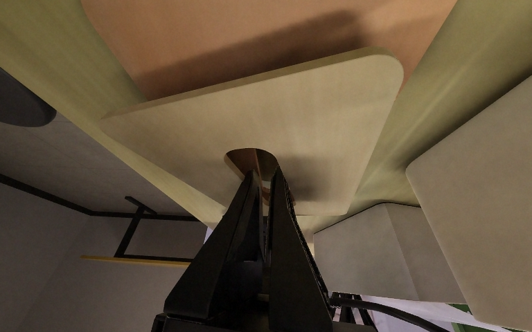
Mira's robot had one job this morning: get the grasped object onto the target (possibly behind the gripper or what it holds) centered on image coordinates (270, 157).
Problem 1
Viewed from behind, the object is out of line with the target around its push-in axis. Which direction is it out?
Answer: Counterclockwise
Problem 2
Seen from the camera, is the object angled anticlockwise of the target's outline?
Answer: Yes
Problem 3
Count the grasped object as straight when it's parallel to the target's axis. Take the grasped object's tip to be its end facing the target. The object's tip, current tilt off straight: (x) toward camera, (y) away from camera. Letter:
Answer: x
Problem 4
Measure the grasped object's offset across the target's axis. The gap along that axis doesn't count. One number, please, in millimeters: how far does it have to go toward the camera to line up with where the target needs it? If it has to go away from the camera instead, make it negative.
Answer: +12.2 mm
